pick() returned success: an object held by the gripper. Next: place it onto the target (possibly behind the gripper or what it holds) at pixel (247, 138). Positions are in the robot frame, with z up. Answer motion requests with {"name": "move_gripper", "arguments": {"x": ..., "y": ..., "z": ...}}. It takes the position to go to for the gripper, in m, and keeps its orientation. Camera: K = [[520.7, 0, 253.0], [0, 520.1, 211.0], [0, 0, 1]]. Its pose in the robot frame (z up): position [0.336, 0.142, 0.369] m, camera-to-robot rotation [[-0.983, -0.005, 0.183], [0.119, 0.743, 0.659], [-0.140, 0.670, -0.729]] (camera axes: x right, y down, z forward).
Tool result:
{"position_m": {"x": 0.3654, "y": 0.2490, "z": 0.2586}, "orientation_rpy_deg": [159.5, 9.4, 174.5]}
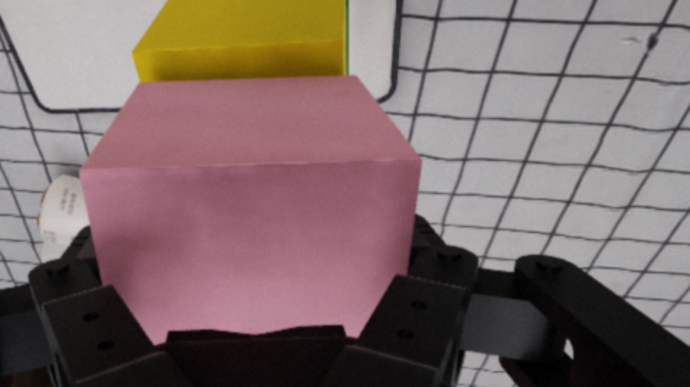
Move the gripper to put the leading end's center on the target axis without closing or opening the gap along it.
{"name": "move_gripper", "arguments": {"x": 0.3686, "y": 0.2430, "z": 0.2586}}
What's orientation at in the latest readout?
[159.5, 9.4, 174.5]
